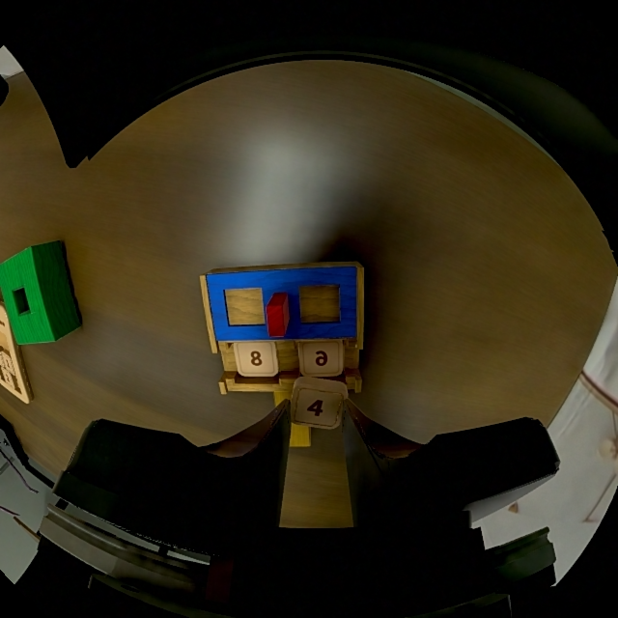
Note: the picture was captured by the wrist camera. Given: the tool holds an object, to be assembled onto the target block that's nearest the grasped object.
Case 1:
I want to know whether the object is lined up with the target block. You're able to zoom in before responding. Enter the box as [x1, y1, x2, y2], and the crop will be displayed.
[260, 320, 410, 470]
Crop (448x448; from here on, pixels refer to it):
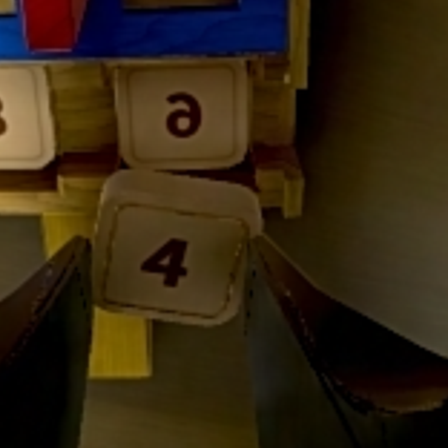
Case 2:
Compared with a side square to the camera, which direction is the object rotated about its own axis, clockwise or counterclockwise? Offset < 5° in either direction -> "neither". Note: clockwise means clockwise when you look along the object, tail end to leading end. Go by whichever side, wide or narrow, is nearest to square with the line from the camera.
clockwise
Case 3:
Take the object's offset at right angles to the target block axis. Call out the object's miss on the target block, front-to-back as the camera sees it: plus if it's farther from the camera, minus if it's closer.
+8 mm
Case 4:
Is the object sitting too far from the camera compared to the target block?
Yes
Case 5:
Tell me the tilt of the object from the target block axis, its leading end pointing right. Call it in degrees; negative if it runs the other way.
0.0
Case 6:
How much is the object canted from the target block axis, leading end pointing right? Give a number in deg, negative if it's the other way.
0.0
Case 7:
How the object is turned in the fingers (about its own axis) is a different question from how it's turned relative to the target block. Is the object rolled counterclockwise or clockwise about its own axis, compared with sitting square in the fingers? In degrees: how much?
12.0° clockwise
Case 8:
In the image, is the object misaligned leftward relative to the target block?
Yes
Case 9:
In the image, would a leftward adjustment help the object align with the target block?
No
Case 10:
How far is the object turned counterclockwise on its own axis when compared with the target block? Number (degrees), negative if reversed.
-13.0
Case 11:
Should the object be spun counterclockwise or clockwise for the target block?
Counterclockwise
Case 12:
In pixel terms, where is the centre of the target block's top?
(182, 115)
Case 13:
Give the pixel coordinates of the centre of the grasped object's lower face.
(172, 238)
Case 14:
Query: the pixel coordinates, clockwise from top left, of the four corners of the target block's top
(111, 56), (249, 51), (249, 168), (120, 173)
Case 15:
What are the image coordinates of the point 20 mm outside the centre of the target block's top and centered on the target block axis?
(184, 164)
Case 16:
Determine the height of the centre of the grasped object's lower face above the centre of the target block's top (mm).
32
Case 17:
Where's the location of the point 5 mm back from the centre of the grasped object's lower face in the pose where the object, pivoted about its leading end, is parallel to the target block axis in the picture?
(172, 255)
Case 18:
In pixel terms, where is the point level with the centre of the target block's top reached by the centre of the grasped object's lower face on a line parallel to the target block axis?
(171, 149)
